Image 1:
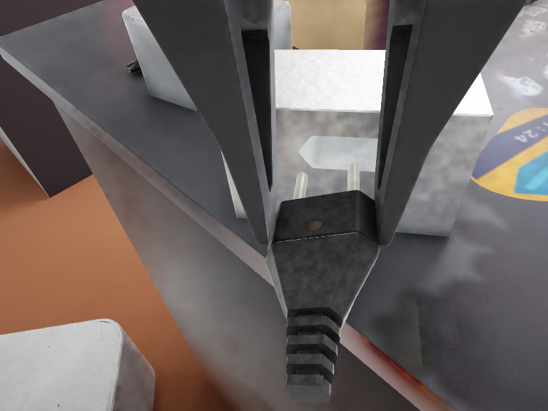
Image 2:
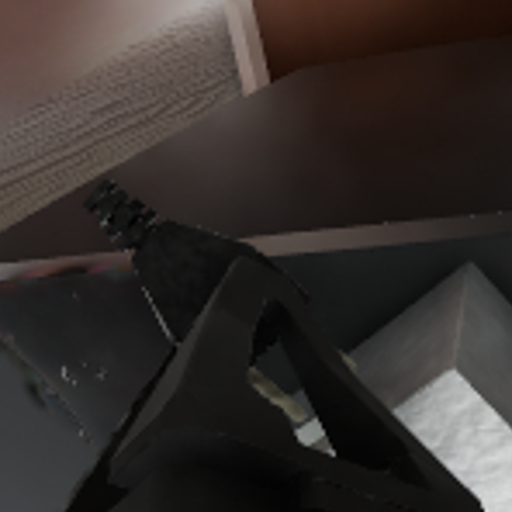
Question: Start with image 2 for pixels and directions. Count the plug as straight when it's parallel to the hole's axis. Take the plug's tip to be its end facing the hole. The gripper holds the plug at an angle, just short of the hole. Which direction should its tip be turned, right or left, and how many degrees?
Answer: Left, 4 degrees
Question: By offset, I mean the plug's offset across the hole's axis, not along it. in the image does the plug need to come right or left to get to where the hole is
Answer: left
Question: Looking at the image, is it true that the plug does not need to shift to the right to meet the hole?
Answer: Yes
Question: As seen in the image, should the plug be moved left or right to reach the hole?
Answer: Left
